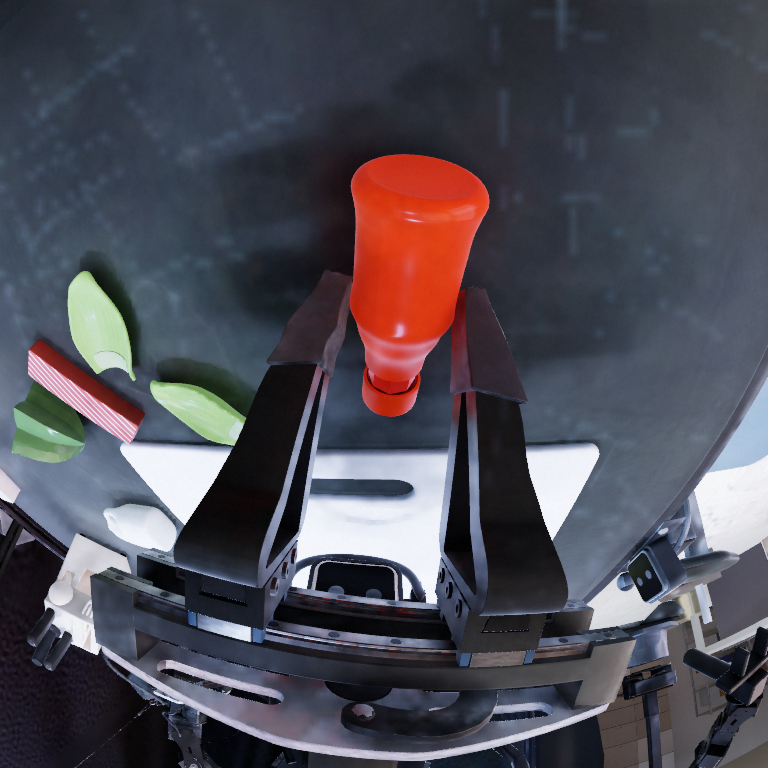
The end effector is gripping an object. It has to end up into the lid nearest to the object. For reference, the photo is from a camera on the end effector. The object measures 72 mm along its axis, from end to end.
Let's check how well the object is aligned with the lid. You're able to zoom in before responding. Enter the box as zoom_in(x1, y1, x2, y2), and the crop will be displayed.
zoom_in(320, 210, 520, 410)
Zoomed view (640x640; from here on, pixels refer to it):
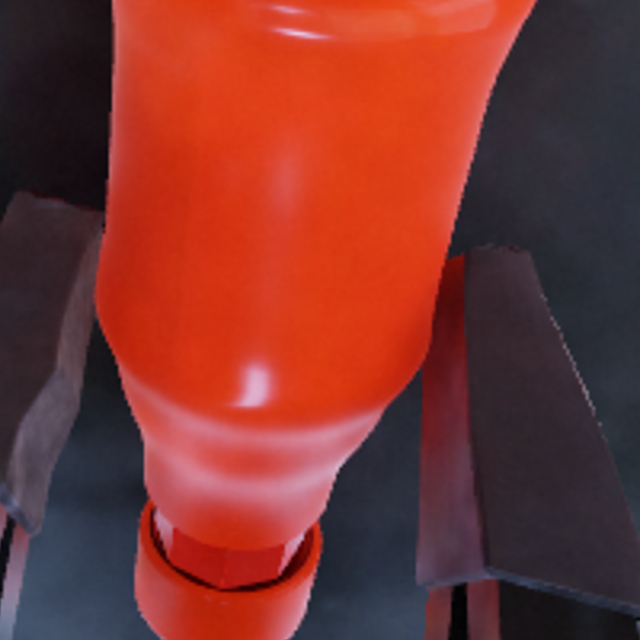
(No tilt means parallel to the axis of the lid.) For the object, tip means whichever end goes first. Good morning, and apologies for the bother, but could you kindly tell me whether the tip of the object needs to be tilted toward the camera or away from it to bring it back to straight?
Toward
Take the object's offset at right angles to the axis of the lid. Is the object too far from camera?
No
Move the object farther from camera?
Yes
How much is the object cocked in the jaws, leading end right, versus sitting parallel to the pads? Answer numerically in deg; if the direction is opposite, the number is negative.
-1
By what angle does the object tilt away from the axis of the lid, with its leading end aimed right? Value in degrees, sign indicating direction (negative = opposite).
0
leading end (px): (229, 528)
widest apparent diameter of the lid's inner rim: 155 px
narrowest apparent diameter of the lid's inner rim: 116 px
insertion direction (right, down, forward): [-0.10, 0.64, 0.76]
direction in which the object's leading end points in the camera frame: [-0.08, 0.58, 0.81]
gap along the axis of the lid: 3.8 mm
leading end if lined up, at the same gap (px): (235, 504)
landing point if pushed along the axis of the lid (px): (225, 551)
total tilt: 5°
